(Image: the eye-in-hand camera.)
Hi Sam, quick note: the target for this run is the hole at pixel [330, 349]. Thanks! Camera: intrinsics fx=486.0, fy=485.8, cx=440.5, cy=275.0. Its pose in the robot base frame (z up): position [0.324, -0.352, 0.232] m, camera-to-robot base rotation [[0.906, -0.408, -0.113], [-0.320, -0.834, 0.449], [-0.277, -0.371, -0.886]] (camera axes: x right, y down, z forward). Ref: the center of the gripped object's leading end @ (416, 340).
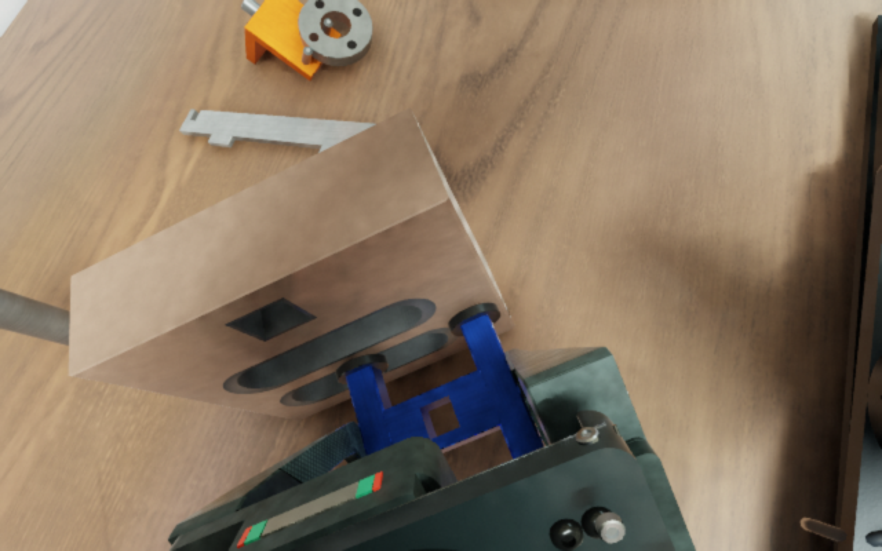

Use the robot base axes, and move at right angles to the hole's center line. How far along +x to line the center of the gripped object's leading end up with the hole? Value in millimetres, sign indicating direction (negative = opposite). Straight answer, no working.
-27.9

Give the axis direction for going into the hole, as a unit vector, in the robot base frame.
[0.00, 1.00, 0.00]

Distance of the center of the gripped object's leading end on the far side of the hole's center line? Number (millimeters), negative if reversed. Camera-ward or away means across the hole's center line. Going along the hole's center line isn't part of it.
13.1

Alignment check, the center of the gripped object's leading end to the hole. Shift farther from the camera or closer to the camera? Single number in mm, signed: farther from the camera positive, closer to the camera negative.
-13.1

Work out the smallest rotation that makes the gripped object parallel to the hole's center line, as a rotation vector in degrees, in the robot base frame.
[-1, 0, -1]

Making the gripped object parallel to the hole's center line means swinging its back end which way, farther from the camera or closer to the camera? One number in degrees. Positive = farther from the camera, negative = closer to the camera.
-0.9

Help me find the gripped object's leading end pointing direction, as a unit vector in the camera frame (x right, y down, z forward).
[-0.33, -0.84, 0.43]

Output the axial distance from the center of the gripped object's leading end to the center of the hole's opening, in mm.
2.1 mm

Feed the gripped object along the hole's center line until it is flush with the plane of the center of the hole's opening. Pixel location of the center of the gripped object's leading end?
(414, 336)

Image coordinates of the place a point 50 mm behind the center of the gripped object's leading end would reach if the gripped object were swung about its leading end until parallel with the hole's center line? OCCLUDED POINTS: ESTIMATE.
(456, 460)

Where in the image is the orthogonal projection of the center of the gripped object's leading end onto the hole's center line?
(331, 354)
